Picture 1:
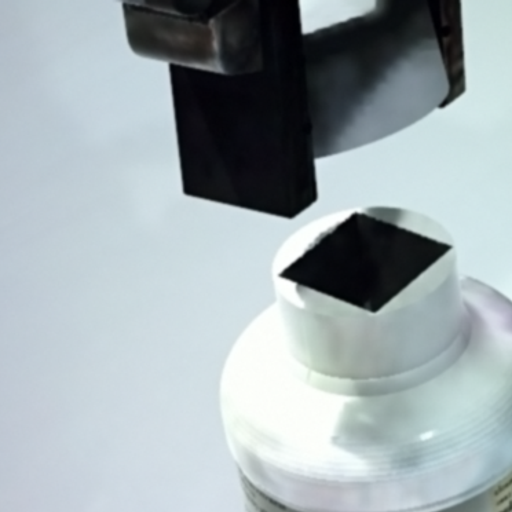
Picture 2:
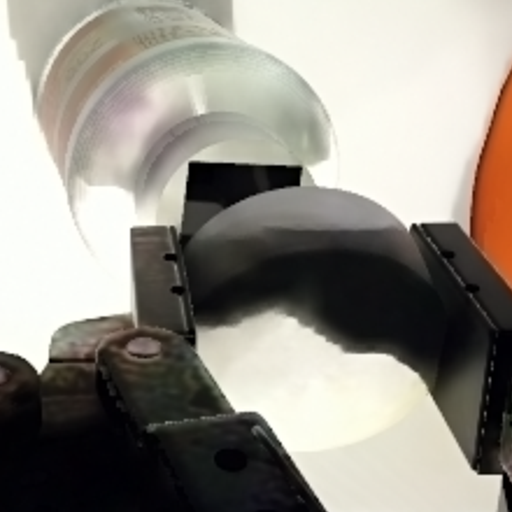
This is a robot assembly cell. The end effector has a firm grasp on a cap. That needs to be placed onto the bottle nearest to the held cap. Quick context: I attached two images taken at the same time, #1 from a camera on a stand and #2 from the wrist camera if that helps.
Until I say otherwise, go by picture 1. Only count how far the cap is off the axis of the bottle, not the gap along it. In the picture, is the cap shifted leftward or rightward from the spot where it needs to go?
It's shifted leftward.

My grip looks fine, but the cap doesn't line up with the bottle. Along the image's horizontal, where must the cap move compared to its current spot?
To the right of it.

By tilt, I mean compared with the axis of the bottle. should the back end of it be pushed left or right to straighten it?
right

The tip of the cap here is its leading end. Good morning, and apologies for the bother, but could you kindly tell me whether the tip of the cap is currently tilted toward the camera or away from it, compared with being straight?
Toward

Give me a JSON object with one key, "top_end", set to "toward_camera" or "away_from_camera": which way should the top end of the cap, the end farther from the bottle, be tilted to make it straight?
{"top_end": "toward_camera"}

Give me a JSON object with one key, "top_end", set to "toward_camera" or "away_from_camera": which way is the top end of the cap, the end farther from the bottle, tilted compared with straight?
{"top_end": "away_from_camera"}
